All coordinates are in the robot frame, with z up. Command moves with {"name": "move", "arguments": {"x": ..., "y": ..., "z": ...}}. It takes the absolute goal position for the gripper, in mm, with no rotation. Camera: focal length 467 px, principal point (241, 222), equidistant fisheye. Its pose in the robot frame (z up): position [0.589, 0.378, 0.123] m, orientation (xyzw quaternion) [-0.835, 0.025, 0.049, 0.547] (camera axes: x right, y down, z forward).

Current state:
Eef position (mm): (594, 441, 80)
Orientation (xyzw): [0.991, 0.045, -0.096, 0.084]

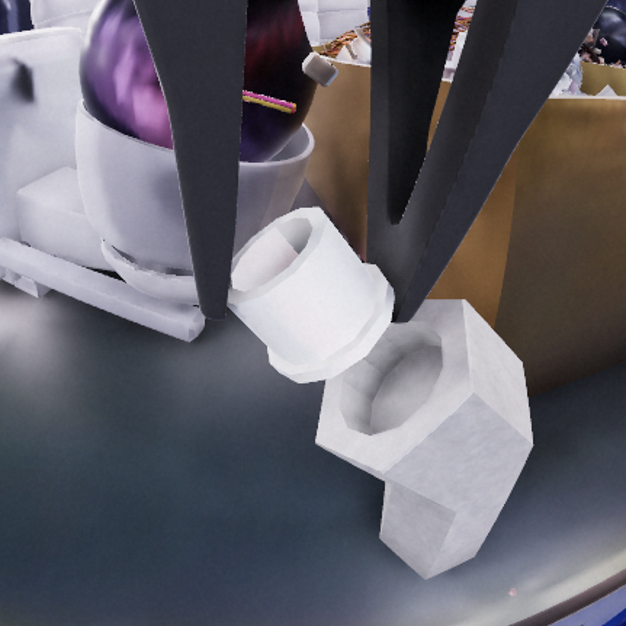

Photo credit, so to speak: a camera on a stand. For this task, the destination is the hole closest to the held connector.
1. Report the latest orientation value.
[0.991, 0.045, -0.096, 0.084]
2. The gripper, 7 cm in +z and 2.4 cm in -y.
{"name": "move", "arguments": {"x": 594, "y": 417, "z": 150}}
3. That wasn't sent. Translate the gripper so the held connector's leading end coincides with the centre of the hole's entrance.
{"name": "move", "arguments": {"x": 605, "y": 442, "z": 65}}
